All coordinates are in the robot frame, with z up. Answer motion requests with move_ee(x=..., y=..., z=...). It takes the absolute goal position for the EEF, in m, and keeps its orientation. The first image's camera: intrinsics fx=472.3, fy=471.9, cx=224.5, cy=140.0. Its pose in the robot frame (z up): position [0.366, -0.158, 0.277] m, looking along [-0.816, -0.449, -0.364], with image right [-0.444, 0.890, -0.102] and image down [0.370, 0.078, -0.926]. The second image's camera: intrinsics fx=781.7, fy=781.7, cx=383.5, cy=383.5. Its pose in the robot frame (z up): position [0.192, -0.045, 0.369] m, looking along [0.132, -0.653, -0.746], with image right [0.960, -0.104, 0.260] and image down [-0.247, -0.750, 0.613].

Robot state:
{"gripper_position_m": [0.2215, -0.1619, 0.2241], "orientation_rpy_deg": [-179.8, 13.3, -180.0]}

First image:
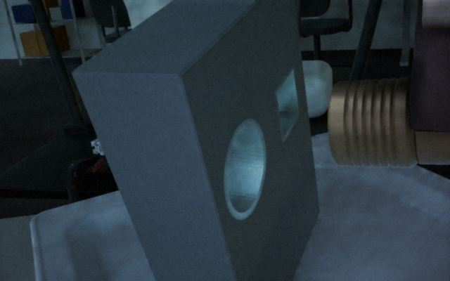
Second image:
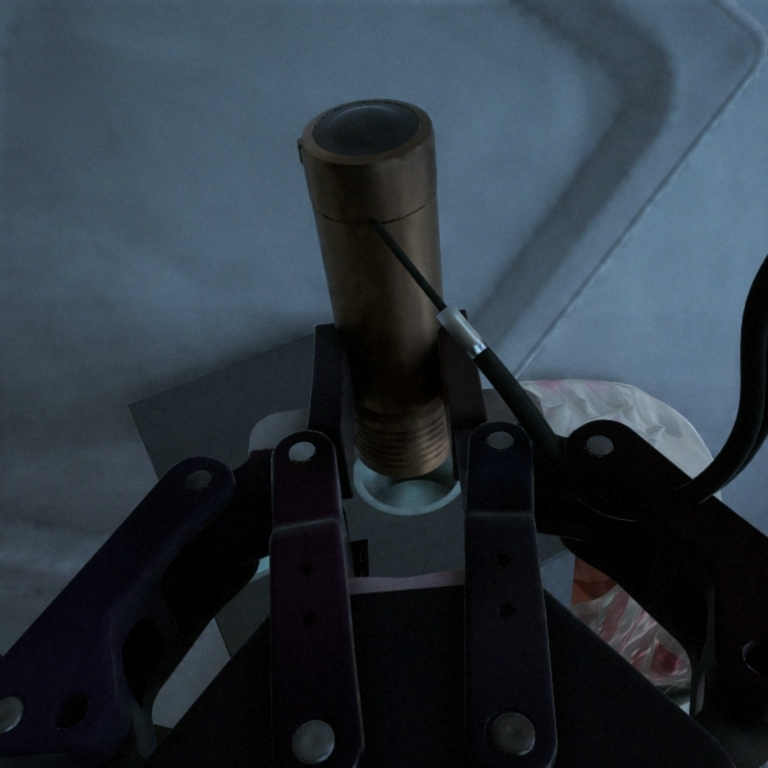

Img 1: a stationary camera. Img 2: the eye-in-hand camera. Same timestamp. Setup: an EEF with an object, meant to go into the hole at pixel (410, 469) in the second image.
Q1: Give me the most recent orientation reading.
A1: [-179.8, 13.3, -180.0]

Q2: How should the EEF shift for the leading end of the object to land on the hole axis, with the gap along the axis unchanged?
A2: move_ee(x=0.2258, y=-0.1619, z=0.2060)
